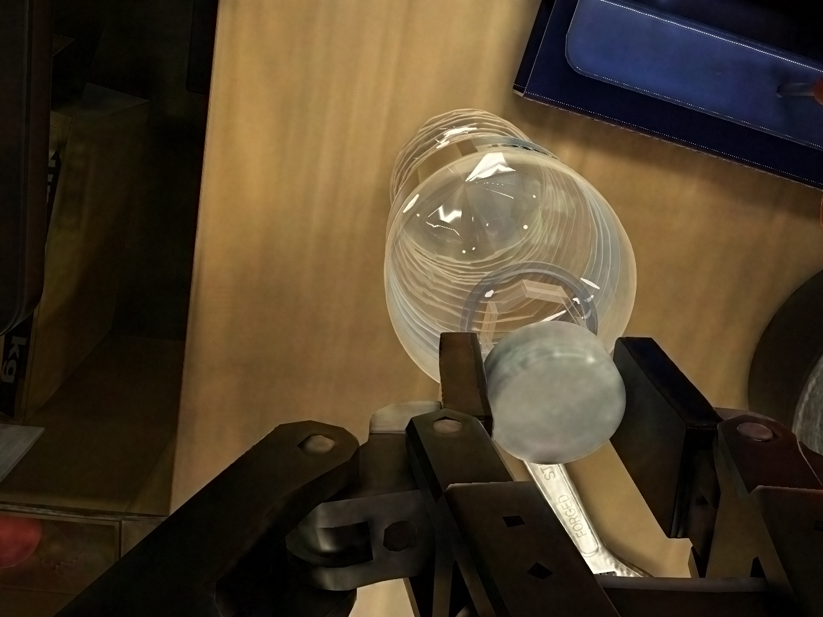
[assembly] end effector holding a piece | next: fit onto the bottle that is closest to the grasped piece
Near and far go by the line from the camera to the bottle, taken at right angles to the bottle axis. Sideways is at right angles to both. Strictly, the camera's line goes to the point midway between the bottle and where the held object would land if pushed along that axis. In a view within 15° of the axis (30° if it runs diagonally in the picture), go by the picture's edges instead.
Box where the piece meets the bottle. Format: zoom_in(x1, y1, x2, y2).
zoom_in(360, 220, 640, 500)
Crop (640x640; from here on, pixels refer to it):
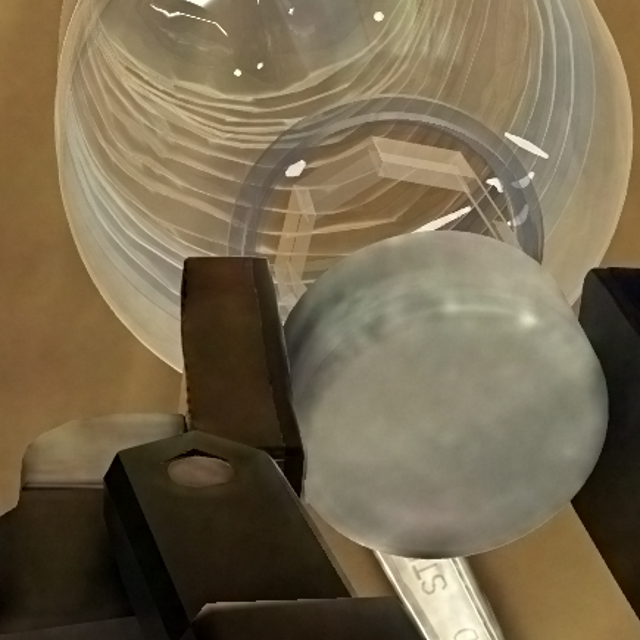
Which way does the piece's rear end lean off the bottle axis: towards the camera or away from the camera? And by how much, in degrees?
Away, 11 degrees
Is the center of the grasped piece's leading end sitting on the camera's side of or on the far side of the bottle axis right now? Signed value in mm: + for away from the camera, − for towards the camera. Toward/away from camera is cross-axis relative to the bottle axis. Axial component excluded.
4.7
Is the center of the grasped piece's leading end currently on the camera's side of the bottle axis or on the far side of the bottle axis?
Far side
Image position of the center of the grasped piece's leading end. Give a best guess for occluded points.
(425, 365)
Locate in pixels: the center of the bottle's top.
(401, 277)
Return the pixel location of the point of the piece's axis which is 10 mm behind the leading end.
(445, 434)
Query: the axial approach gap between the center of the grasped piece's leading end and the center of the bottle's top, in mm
8.9 mm
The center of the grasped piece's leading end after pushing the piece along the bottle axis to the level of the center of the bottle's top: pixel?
(410, 325)
